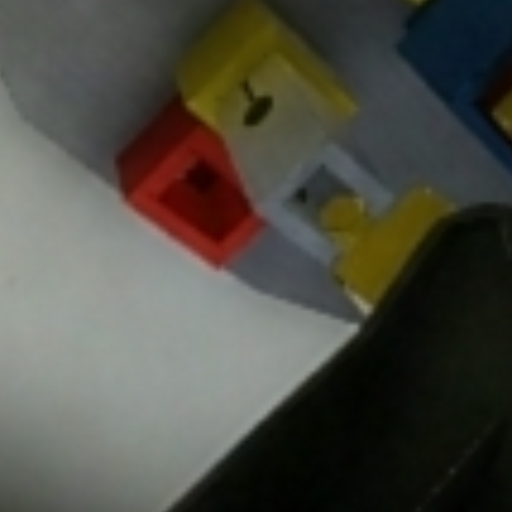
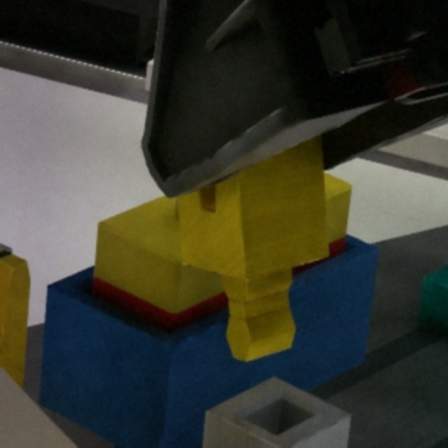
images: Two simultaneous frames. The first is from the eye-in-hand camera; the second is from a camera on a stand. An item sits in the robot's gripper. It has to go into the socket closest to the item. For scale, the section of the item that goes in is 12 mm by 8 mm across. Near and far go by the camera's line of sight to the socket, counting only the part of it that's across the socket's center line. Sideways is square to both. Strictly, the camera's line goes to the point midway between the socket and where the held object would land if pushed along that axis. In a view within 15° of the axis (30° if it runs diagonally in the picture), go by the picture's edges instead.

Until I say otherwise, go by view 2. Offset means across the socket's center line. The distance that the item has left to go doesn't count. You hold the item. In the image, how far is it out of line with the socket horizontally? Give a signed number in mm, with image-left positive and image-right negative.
+5 mm
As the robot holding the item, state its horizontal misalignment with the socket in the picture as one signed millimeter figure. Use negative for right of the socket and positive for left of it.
+5 mm
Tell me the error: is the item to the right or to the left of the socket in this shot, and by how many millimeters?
To the left, 5 millimeters
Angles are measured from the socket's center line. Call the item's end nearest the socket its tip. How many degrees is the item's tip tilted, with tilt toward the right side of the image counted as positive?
10°
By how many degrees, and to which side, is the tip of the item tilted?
10° to the right
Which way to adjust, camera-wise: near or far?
Far.
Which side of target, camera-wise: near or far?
Near.
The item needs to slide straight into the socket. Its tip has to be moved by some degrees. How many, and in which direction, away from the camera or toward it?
11 degrees, away from the camera.
